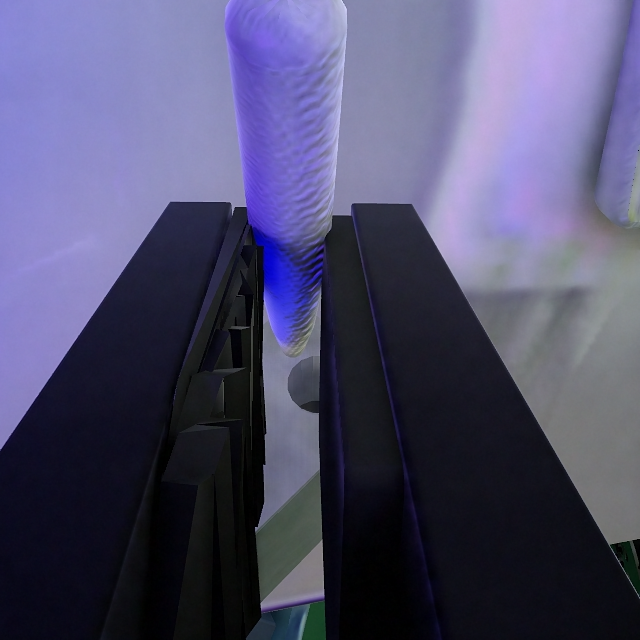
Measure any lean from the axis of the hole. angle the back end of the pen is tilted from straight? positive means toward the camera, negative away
+7°

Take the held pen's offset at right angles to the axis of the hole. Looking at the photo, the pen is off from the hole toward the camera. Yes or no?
No

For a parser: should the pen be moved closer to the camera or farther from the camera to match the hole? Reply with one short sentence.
It should be moved closer to the camera.

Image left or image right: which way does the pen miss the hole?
Image left

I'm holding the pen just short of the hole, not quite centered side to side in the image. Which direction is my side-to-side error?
Leftward.
